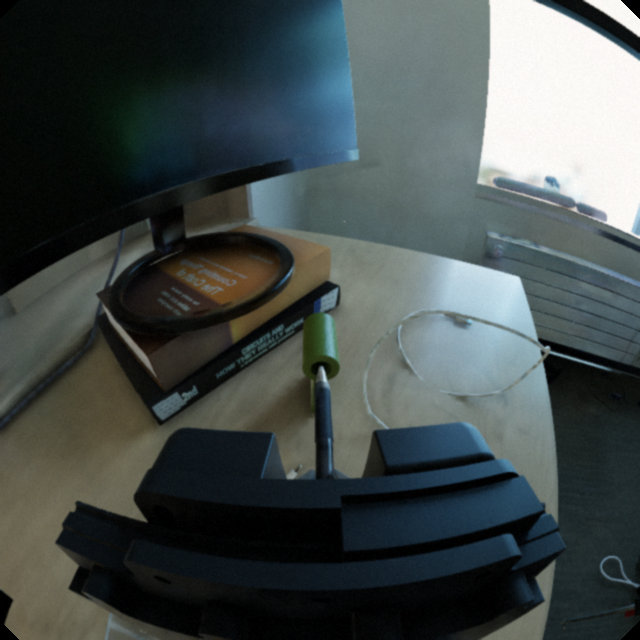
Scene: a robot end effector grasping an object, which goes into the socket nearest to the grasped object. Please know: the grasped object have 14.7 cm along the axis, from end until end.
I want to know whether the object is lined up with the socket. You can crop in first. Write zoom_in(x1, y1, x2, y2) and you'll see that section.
zoom_in(260, 310, 370, 420)
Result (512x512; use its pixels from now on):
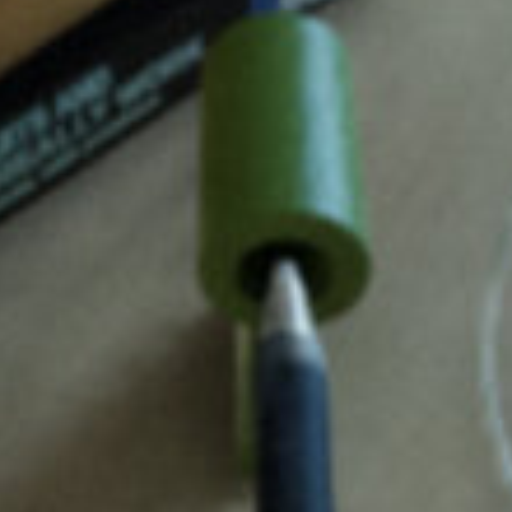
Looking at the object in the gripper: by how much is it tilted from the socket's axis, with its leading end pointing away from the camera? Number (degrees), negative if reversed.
-2
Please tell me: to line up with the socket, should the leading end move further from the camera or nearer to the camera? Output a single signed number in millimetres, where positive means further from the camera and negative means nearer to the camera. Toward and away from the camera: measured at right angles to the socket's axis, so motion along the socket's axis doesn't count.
9.9
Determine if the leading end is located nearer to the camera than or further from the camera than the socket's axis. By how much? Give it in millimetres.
Nearer, 9.9 mm
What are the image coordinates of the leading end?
(285, 266)
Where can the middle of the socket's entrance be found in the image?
(284, 274)
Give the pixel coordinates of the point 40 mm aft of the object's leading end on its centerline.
(289, 493)
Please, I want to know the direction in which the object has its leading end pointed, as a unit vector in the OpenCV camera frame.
[-0.01, -0.63, 0.77]
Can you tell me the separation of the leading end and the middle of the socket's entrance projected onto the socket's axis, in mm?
7.8 mm
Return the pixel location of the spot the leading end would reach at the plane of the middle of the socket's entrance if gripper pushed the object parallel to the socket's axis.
(283, 230)
